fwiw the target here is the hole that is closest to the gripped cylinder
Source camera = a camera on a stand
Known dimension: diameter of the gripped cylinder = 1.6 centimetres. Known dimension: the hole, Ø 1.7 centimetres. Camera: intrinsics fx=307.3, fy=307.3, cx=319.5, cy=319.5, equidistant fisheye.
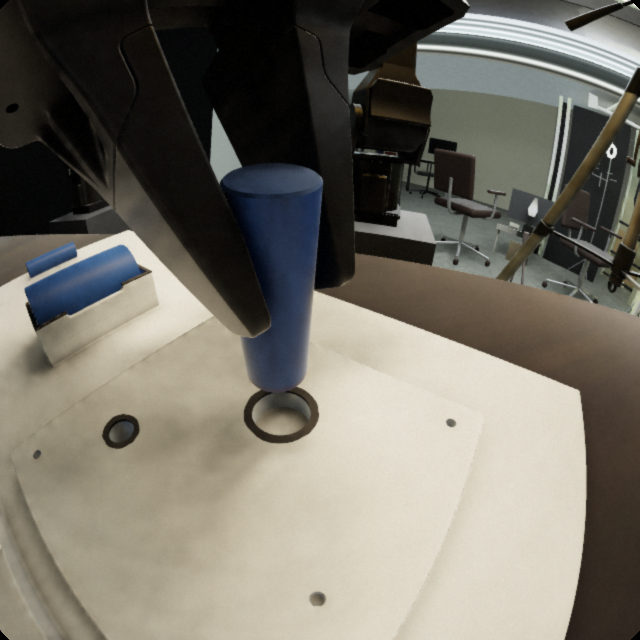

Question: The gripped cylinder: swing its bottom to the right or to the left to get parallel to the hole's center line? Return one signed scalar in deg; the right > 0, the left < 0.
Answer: 0

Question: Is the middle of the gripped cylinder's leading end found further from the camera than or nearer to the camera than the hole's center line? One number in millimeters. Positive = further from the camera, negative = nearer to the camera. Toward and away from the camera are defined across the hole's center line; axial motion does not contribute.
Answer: 1.8

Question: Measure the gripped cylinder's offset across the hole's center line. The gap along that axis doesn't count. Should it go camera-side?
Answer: Yes.

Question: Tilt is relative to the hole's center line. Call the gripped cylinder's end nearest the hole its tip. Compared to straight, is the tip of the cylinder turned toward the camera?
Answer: No

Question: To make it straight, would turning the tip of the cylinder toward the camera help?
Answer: Yes

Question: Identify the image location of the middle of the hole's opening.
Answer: [281, 411]

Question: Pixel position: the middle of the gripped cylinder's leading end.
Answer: [276, 367]

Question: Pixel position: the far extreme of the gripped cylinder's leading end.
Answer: [275, 343]

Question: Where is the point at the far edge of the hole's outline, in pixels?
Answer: [279, 390]

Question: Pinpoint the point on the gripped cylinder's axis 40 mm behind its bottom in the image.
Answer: [271, 226]

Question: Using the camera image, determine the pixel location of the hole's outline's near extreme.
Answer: [283, 435]

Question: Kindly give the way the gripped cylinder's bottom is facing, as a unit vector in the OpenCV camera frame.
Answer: [-0.08, 0.70, 0.71]

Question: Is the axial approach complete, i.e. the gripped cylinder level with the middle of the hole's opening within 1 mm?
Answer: No

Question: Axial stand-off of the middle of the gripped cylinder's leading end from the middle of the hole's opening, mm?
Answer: 15.8 mm

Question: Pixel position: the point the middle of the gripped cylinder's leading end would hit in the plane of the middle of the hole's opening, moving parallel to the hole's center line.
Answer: [279, 406]

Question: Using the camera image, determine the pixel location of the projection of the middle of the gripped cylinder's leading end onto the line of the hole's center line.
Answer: [278, 371]

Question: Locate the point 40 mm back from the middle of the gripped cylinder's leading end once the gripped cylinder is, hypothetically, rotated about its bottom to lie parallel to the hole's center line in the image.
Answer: [271, 210]
